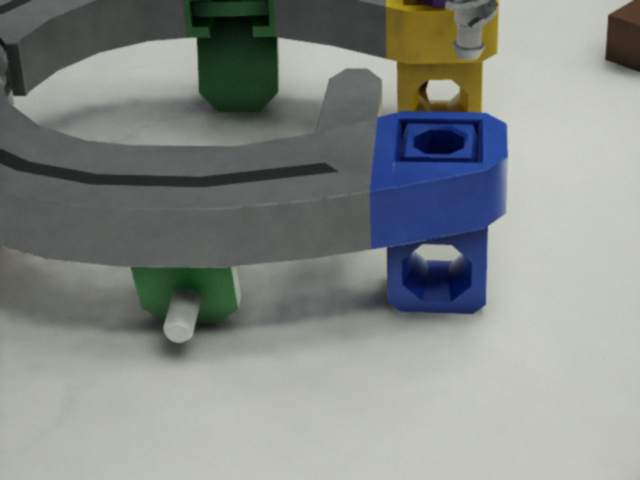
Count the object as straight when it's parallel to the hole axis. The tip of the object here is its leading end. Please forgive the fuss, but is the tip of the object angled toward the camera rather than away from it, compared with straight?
Yes
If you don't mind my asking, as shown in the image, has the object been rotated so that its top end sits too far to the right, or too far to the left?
Its top end sits 3° too far to the right.
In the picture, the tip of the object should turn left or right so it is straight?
right
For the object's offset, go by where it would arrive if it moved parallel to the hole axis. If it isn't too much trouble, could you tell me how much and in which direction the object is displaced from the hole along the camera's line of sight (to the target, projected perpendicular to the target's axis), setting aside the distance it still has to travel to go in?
6.7 mm toward the camera
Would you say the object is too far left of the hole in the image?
No
